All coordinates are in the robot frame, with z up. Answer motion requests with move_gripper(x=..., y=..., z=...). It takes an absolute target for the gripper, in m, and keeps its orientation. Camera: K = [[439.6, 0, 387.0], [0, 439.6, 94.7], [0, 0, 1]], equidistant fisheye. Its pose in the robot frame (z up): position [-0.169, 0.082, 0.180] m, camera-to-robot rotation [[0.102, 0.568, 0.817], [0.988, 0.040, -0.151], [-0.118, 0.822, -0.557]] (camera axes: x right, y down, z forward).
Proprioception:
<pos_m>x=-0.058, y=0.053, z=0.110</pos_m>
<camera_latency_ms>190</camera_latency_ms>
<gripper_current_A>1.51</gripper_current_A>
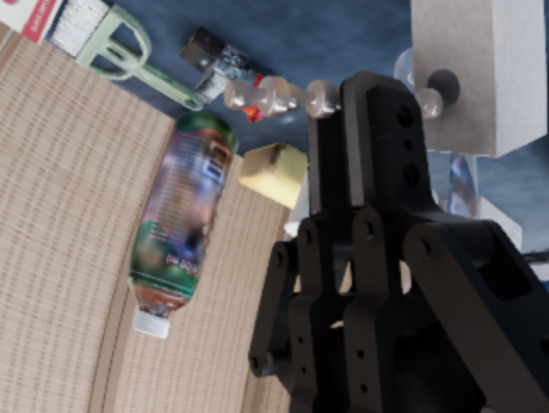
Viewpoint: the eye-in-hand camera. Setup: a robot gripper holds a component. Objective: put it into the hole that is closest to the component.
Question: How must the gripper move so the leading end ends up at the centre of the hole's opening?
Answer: move_gripper(x=-0.061, y=0.057, z=0.105)
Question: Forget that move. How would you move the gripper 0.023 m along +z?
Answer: move_gripper(x=-0.058, y=0.053, z=0.133)
